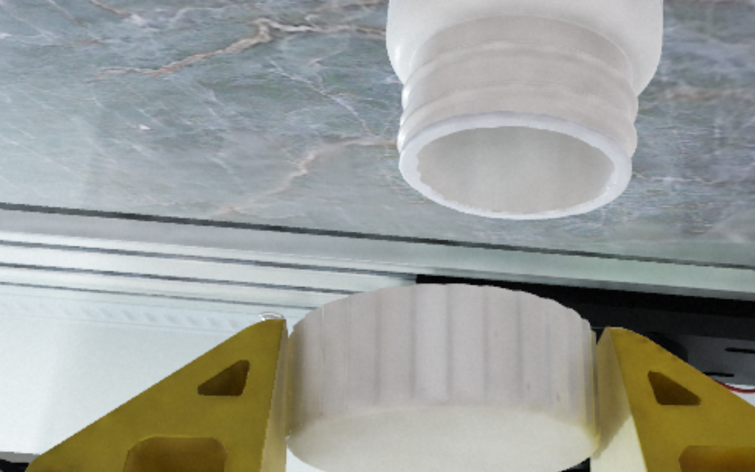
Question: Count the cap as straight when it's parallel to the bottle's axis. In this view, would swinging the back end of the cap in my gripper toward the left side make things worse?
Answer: No
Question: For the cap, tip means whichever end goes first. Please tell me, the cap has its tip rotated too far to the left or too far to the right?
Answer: Too far to the left.
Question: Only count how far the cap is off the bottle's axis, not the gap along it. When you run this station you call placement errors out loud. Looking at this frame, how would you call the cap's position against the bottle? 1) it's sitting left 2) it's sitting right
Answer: 1
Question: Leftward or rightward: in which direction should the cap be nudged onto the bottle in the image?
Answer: Rightward
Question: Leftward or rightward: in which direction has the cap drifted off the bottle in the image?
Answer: Leftward
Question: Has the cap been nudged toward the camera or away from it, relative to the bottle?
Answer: Toward it
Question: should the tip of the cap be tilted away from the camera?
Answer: no
